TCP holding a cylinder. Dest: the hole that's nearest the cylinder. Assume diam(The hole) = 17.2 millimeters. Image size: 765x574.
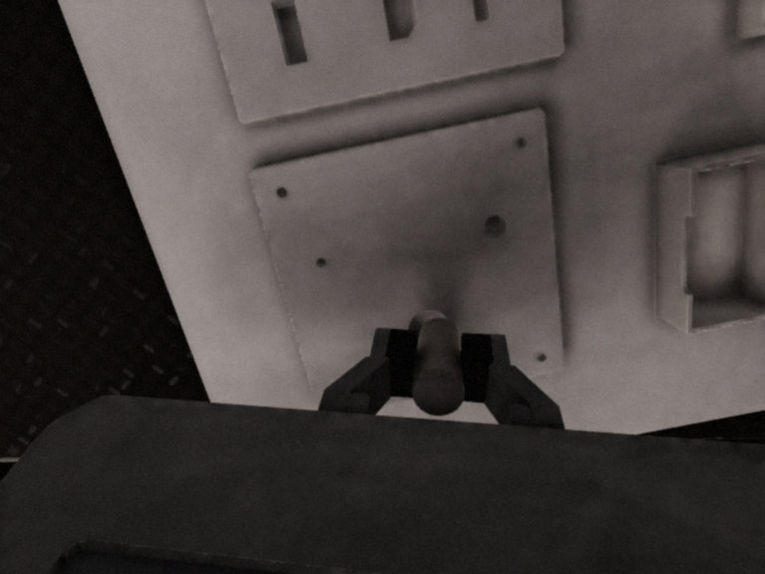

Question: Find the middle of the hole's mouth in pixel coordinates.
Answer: (429, 329)
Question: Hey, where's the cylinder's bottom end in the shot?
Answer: (438, 336)
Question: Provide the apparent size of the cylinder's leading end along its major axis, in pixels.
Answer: 39 px
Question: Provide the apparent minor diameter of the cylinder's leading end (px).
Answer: 37 px
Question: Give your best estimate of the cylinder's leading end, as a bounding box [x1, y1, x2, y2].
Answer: [419, 317, 458, 354]
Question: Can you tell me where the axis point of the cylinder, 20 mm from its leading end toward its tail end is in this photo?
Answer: (438, 355)
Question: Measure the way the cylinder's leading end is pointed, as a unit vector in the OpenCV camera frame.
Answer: [0.12, -0.25, 0.96]
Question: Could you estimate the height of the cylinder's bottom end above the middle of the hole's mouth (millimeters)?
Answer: 5 mm
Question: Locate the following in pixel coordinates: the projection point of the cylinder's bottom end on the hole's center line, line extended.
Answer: (431, 335)
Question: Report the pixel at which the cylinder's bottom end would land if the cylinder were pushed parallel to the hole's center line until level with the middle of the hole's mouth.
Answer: (436, 330)
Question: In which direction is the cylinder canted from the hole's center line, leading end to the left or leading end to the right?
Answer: Right
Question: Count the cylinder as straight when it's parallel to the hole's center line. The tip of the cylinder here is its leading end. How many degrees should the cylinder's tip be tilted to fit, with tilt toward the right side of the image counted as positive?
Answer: -7°
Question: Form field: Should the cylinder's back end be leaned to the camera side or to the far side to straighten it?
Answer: The back end should be leaned 7° to the far side.
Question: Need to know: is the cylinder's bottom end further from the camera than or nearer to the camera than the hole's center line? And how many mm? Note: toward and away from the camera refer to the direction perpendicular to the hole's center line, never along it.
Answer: Further, 2 mm
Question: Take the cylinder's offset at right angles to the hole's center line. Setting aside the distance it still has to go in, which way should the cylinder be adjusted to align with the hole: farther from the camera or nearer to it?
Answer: Nearer
